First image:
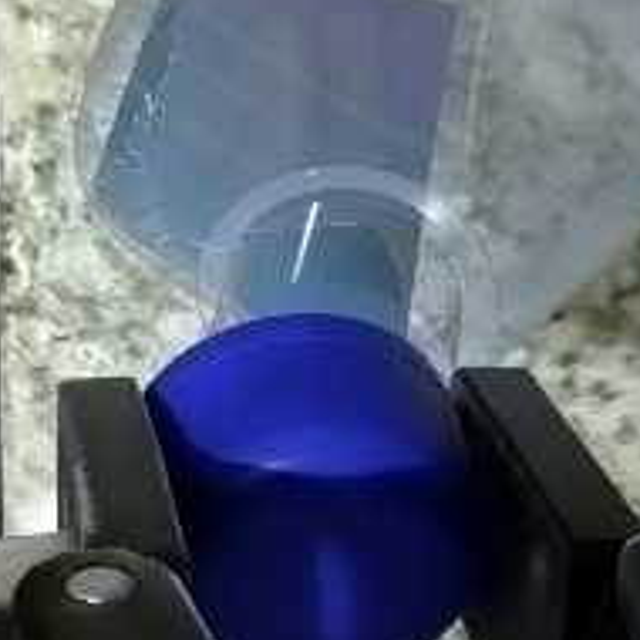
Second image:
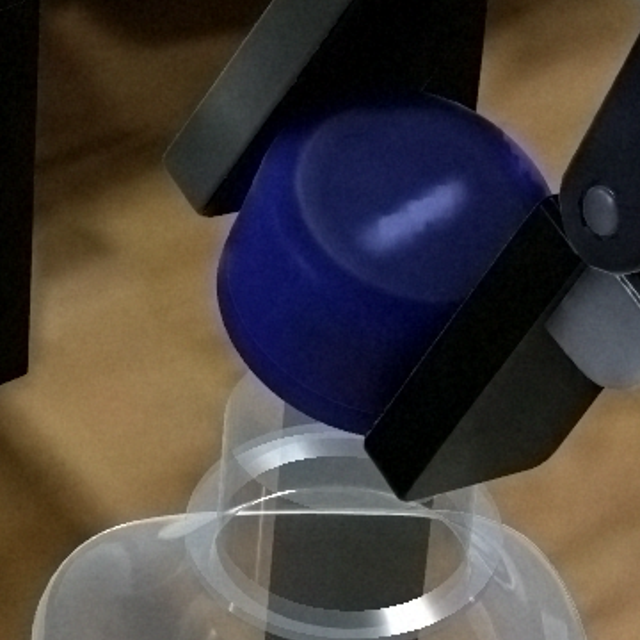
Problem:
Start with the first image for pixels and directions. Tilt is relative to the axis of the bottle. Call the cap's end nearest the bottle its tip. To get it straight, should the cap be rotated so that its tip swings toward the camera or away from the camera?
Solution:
Toward the camera
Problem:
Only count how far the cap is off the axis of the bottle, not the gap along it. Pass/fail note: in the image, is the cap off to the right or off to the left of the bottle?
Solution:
Off to the left
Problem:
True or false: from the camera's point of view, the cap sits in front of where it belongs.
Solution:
True
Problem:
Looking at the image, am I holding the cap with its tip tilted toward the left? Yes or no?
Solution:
Yes
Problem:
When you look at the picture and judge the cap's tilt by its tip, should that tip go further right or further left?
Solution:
The tip should go further right.
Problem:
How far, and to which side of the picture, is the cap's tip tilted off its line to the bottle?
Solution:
15° to the left
